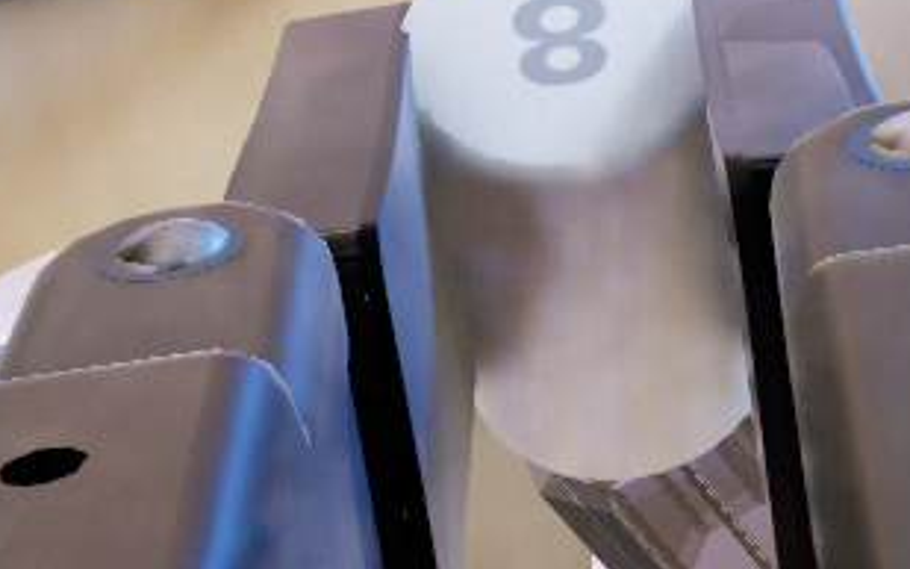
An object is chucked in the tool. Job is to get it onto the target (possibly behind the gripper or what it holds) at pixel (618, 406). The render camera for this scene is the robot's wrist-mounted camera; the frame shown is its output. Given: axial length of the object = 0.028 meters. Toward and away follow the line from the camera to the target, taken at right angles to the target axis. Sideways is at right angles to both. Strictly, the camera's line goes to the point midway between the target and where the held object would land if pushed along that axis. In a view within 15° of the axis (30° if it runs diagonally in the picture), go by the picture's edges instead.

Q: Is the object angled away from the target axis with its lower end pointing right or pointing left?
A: Left
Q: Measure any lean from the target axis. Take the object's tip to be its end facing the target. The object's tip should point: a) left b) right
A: b
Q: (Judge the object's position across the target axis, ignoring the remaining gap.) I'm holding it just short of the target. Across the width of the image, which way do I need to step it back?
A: To the left.
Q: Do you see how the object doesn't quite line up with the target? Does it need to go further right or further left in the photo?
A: It needs to go further left.
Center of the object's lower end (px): [617, 343]
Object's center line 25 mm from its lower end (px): [566, 69]
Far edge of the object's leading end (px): [537, 239]
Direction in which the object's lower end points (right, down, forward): [0.13, 0.70, 0.71]
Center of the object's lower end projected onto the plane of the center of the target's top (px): [658, 393]
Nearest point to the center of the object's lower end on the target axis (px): [576, 356]
